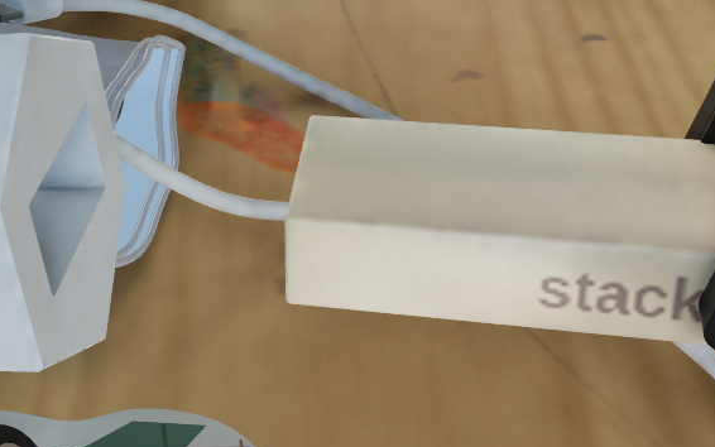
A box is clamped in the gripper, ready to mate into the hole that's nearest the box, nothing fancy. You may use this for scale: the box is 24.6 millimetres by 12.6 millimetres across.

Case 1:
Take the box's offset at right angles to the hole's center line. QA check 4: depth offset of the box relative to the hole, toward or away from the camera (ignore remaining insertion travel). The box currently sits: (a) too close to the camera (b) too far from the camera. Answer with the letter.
a
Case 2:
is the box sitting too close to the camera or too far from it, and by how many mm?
too close to the camera, 1 mm
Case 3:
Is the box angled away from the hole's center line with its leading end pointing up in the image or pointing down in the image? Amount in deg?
5.8° up
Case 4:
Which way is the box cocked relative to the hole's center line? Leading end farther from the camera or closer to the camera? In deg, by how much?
4.9° closer
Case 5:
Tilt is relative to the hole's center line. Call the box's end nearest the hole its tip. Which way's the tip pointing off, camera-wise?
Toward the camera.
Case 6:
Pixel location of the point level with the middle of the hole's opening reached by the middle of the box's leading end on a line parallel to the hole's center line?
[68, 209]
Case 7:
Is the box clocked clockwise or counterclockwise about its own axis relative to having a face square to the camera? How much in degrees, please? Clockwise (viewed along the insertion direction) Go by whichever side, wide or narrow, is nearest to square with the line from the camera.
34.1° counterclockwise
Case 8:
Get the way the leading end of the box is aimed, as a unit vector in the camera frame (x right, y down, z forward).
[-0.97, -0.05, 0.25]
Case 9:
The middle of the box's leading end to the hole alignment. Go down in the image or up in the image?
up
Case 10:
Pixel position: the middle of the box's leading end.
[297, 205]
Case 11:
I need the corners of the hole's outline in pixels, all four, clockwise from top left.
[86, 100], [106, 186], [53, 299], [28, 205]
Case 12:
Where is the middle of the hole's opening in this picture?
[70, 195]
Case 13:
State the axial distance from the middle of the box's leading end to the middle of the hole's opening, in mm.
31
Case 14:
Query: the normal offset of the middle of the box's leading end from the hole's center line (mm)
2
